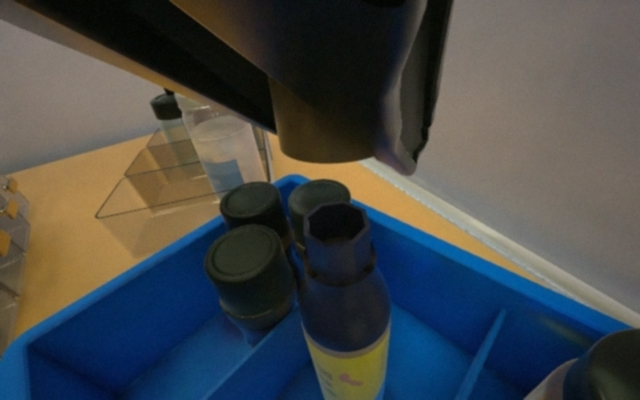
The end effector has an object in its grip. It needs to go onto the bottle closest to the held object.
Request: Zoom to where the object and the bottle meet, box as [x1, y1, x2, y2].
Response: [240, 90, 440, 290]
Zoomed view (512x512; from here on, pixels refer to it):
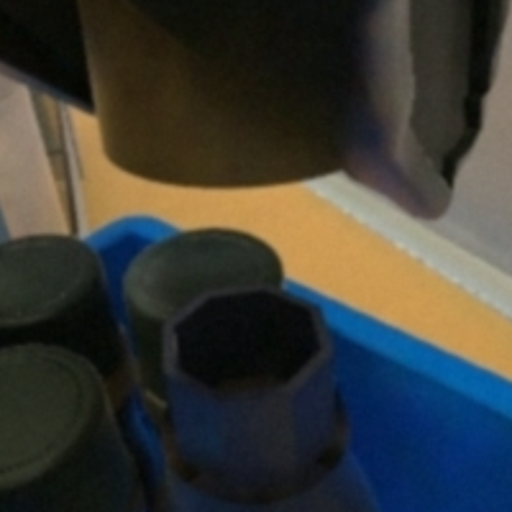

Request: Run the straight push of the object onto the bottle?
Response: Not yet. Tilt the object's rear end 7° closer to the camera, pivoting on its bottom. Move the object 2.3 mm left and 1.4 mm farther from the camera. Then push it straight on.

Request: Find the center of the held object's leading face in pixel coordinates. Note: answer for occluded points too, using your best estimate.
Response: (247, 132)

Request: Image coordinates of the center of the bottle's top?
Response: (244, 337)

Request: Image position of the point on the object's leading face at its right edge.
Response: (393, 120)

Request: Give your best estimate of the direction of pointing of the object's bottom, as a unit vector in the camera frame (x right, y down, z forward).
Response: [0.09, 0.86, 0.51]

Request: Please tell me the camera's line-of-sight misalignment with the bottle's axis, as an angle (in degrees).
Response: 47°

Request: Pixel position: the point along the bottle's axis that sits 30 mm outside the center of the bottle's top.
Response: (219, 99)

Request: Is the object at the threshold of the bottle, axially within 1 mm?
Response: No

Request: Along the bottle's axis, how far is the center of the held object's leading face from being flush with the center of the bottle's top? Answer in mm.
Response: 27.0 mm

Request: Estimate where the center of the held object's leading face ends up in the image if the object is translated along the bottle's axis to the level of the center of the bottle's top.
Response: (264, 343)
